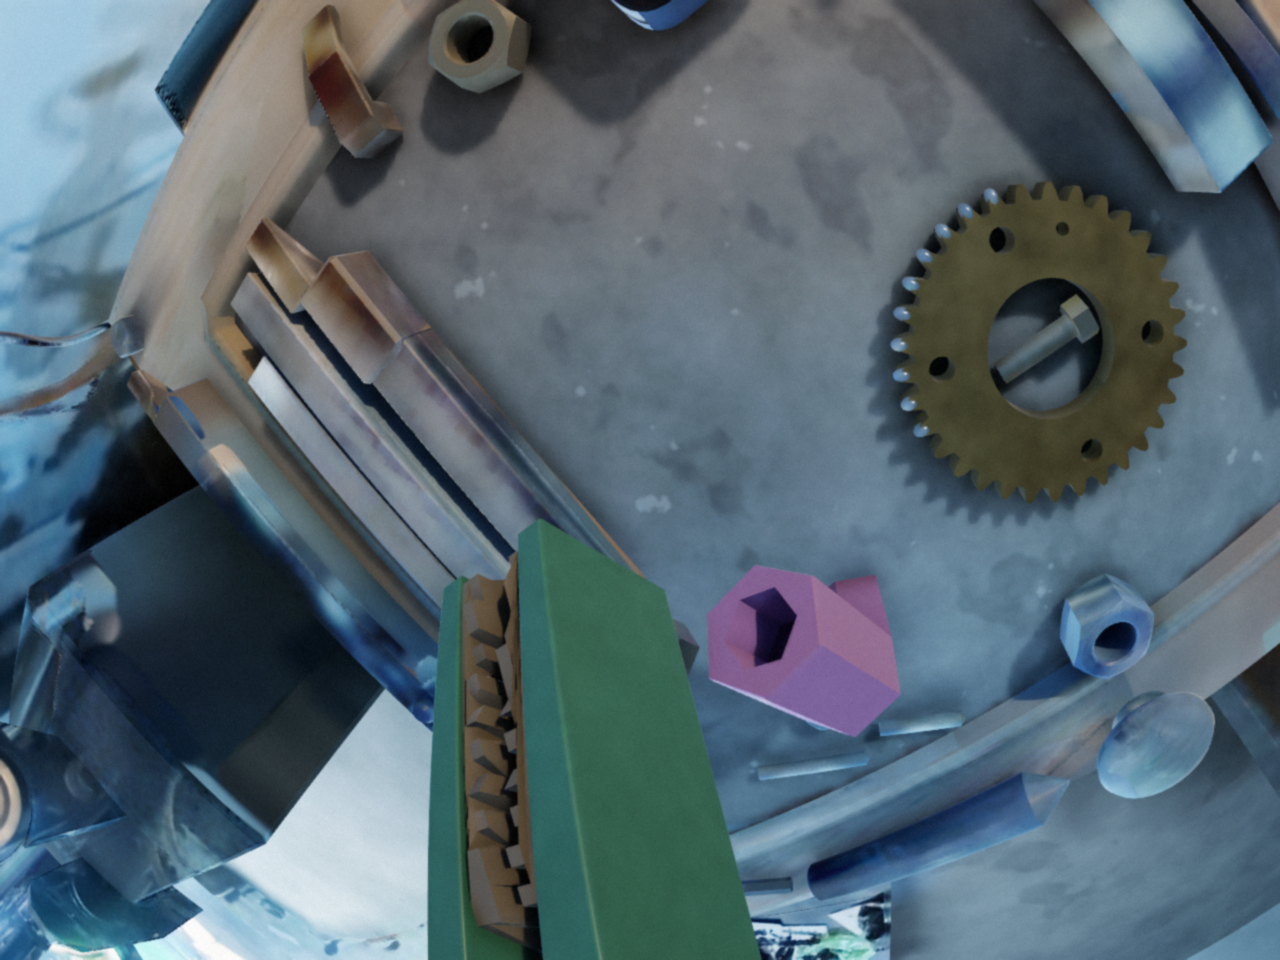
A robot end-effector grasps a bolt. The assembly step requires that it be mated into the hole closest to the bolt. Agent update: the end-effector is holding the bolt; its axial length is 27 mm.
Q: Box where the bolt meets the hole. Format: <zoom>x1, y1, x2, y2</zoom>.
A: <zoom>530, 550, 850, 870</zoom>
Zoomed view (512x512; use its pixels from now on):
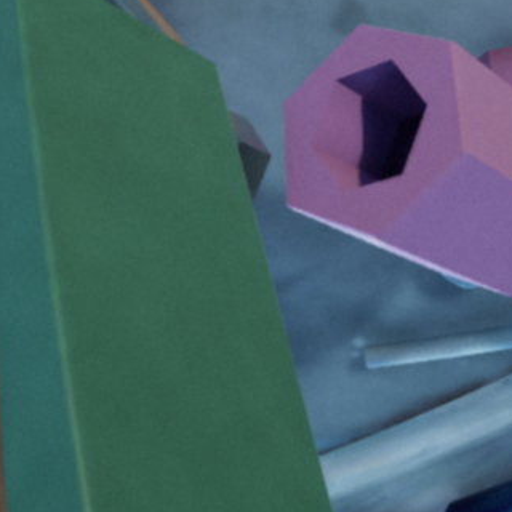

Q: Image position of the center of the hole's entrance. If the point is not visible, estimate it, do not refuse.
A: [367, 125]

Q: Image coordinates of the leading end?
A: [226, 169]

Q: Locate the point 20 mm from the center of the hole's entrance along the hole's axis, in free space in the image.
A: [267, 66]

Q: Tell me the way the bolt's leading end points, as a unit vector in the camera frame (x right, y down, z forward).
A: [0.65, 0.46, 0.60]

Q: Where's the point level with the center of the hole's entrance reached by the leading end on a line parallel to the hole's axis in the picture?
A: [352, 226]

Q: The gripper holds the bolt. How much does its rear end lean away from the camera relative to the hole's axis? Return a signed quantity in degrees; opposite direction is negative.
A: -1.2

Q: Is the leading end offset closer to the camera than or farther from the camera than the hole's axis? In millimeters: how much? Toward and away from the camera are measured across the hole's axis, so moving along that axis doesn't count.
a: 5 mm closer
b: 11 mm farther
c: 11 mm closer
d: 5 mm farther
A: a

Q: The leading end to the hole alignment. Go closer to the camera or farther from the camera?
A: Farther
